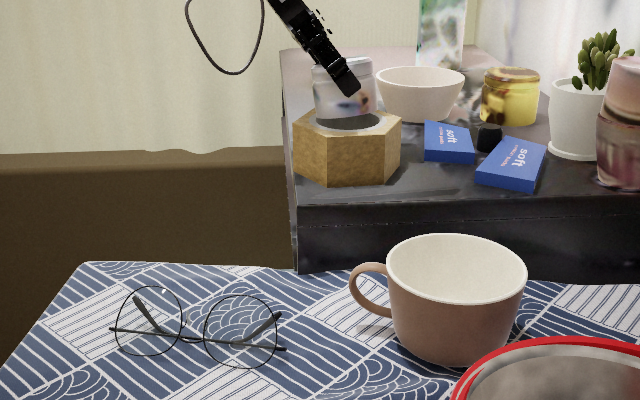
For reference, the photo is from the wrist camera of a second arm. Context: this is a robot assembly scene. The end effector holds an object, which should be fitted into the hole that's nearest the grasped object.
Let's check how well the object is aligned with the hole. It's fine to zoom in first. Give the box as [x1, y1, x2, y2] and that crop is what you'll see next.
[300, 30, 430, 160]
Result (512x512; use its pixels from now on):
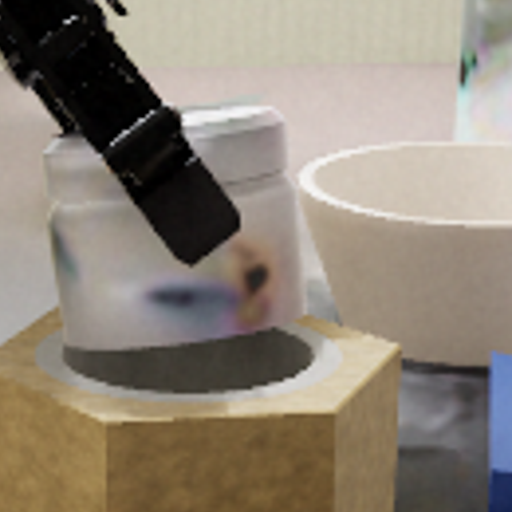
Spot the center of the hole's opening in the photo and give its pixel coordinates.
(187, 353)
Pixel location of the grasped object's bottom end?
(186, 326)
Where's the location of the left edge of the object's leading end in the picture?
(65, 342)
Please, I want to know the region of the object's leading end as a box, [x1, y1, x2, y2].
[65, 305, 307, 349]
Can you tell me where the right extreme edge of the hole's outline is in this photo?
(314, 354)
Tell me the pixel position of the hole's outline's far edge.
(188, 316)
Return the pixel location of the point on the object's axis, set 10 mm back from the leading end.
(181, 286)
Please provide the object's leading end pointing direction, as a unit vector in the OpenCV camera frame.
[0.13, 0.96, 0.25]
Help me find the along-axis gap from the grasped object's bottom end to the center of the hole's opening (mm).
6.7 mm
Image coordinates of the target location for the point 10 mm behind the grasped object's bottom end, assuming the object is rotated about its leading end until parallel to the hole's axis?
(186, 287)
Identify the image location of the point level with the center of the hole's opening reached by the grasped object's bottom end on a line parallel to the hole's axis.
(186, 352)
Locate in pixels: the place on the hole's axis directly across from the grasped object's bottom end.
(188, 327)
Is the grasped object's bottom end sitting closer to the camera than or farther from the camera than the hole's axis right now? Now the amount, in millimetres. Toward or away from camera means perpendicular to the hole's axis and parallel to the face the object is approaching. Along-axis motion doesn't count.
Hard to tell from this view: somewhere between 3.0 mm closer and 11.0 mm farther. I'd look again from closer, or from another side.
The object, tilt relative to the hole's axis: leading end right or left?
Right
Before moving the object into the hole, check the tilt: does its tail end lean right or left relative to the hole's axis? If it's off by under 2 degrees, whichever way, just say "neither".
Left
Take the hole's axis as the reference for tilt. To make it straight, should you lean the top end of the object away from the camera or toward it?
toward
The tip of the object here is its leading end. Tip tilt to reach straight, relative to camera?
9° away from the camera.
